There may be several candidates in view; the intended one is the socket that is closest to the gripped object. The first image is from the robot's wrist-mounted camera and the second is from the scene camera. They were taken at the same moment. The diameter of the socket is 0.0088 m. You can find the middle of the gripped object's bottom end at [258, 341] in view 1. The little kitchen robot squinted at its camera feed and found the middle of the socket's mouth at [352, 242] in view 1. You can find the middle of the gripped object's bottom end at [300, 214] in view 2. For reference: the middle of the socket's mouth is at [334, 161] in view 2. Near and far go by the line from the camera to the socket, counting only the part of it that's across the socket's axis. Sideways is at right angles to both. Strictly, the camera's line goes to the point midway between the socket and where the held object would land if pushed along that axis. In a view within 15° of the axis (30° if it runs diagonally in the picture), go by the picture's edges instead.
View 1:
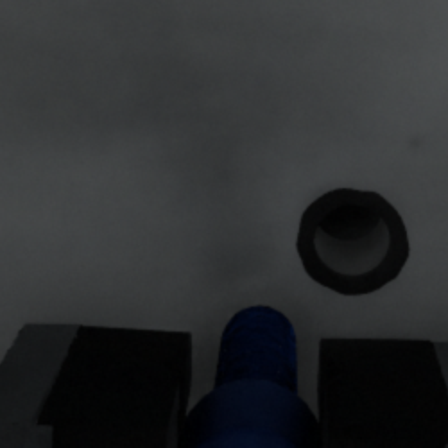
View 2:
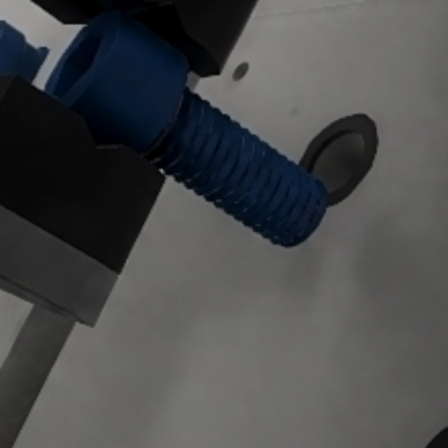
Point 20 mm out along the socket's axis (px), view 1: [365, 337]
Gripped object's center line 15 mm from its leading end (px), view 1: [253, 418]
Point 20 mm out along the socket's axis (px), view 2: [214, 68]
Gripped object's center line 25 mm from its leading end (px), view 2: [106, 84]
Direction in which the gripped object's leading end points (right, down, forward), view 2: [0.73, 0.49, 0.47]
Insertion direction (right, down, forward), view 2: [0.69, 0.48, 0.54]
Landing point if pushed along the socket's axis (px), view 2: [346, 247]
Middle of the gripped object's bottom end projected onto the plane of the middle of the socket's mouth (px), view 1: [261, 305]

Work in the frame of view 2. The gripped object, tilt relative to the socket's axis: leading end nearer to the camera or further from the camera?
Nearer

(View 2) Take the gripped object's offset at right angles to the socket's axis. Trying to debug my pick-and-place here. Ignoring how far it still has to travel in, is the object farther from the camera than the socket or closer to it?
Closer

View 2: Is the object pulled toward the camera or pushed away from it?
pulled
